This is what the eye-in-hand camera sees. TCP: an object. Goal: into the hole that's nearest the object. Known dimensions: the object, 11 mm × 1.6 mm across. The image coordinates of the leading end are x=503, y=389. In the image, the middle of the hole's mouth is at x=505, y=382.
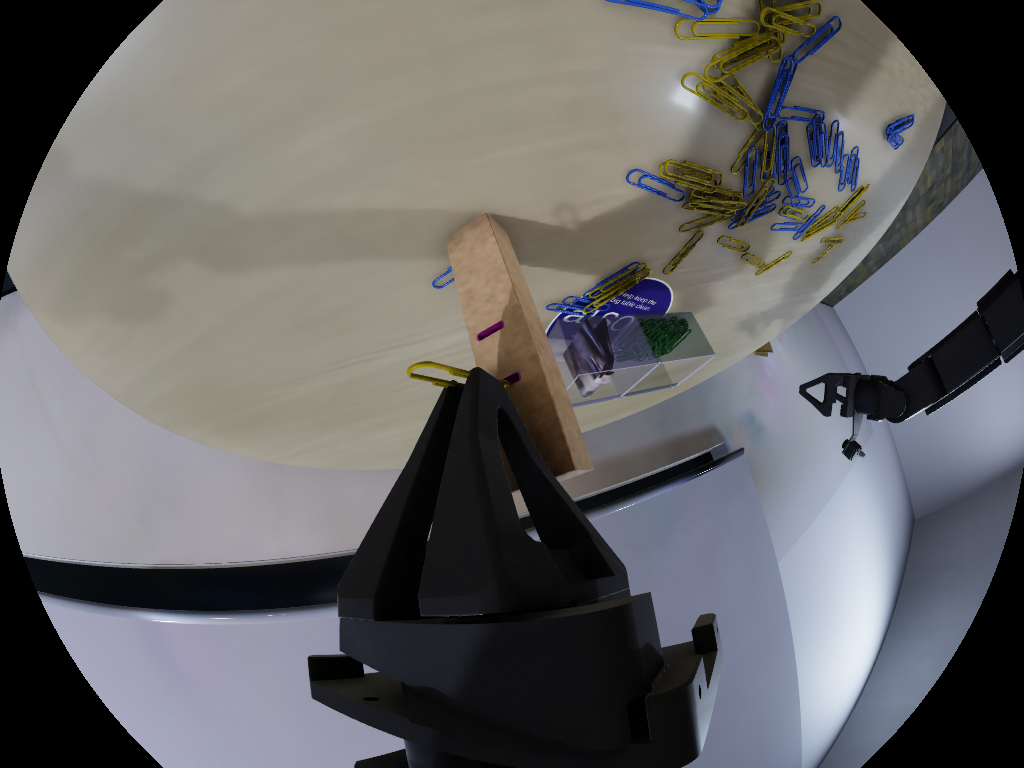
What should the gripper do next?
Swing the object's rear end 5° up in the image and 2° away from the camera, pivoting on its leading end. Shift the object 3 mm up in the image. Then push it straight in.
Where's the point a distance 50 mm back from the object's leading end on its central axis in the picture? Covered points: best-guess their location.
x=409, y=369
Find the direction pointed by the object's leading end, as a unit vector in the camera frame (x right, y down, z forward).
[0.50, 0.12, 0.86]
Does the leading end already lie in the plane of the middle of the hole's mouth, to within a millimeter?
Yes
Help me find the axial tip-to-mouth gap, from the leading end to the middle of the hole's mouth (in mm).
0 mm
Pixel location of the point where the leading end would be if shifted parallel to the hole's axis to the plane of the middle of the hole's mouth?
x=503, y=389
